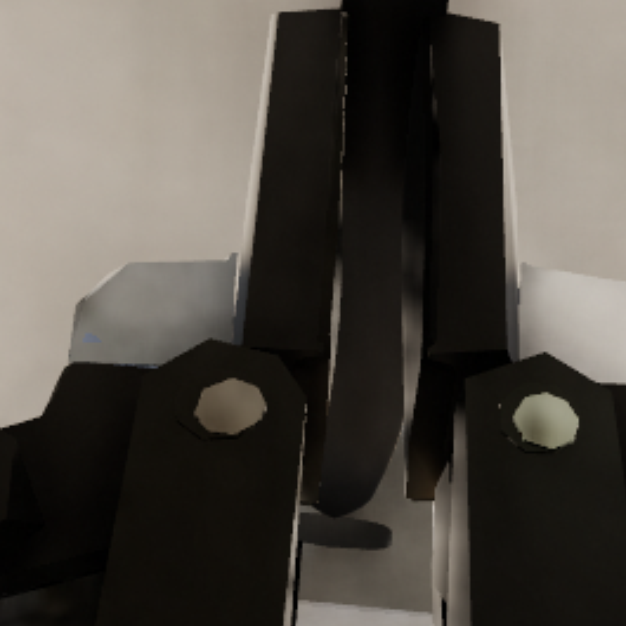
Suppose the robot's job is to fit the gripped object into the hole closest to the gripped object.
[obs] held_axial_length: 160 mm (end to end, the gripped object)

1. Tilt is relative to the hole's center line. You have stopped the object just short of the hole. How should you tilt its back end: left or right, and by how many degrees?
Right, 6°

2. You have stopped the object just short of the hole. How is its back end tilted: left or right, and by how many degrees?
Left, 6°

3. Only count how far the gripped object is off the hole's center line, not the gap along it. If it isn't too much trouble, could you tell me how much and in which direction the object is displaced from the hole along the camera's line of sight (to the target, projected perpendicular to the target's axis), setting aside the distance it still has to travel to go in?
1.9 mm away from the camera

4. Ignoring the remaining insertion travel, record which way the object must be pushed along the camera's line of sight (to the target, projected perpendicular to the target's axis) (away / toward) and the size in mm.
Toward, 1.9 mm
